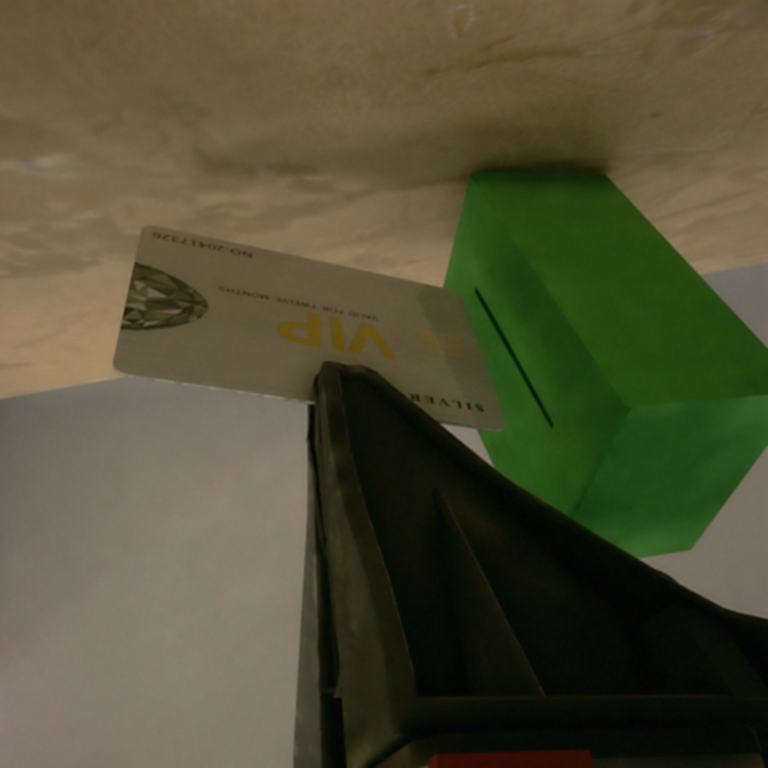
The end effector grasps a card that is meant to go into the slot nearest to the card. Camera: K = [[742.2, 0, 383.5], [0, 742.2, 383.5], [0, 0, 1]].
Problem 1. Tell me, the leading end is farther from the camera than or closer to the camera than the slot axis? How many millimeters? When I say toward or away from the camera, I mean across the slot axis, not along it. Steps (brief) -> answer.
Leading end at (481, 355), slot at (510, 350)
Gap along the axis ≈ 10.8 mm
Pushed straight in, it lands at (520, 352)
Its miss has a component of 9.5 px closer to the camera
Scale that way ≈ 1.75 px/mm
Offset = 9.5 / 1.75 = 5.4 mm
So: closer, 5.4 mm
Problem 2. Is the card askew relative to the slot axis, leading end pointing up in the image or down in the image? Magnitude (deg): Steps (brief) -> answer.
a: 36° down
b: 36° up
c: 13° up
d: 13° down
Leading end at (481, 355)
50 mm back along its center line: (288, 319)
If it were straight, that would be at (285, 367)
The difference has a component of 47.9 px up in the image
At about 4.29 px/mm, that's 47.9 / 4.29 = 11.2 mm
Its rear end leans asin(11.2 / 50) = 13° that way, so its leading end points down in the image
So: d
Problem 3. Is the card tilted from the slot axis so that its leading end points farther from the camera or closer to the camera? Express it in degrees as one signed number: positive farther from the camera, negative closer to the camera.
+1
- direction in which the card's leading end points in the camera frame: [0.94, 0.15, 0.30]
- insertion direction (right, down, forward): [0.96, -0.07, 0.28]
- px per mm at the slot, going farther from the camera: 1.7
